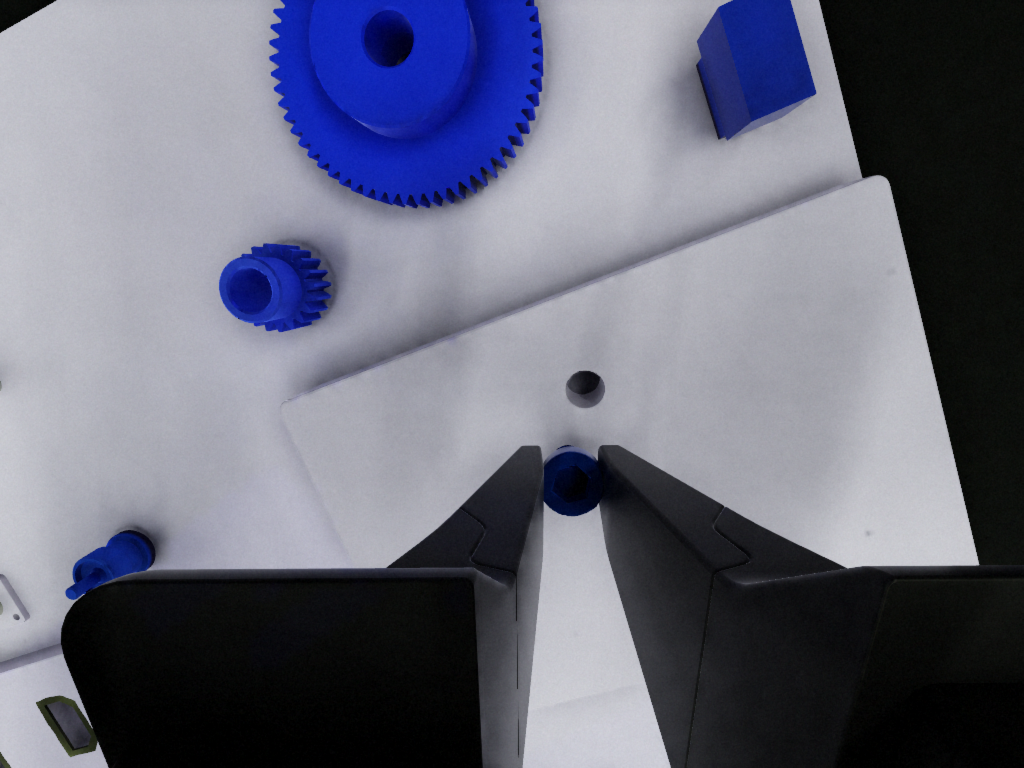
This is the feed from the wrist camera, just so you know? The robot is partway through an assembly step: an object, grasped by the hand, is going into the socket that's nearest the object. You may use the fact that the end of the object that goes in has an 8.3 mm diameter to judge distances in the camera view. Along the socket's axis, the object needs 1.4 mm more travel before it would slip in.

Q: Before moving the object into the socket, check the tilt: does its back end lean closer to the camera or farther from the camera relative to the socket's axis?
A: Closer

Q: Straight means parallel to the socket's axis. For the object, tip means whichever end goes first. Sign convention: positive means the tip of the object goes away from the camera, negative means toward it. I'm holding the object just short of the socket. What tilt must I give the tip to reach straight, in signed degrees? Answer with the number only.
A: -12

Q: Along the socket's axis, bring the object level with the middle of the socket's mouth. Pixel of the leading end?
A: (567, 459)

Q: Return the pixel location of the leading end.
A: (568, 461)

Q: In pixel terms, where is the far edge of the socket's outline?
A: (587, 407)

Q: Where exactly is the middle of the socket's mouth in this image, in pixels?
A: (585, 389)

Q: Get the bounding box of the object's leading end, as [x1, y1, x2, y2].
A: [551, 444, 584, 477]

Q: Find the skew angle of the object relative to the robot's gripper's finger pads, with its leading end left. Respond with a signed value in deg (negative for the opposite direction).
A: -3

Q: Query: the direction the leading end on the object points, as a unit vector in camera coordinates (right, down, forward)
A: [0.07, -0.01, 1.00]

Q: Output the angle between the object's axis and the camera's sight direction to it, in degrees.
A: 9

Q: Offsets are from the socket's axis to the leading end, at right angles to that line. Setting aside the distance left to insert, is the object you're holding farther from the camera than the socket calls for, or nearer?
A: Farther

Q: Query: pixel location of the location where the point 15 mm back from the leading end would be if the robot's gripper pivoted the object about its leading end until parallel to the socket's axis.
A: (569, 486)

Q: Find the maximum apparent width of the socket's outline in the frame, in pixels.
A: 38

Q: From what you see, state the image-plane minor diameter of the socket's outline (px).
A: 37
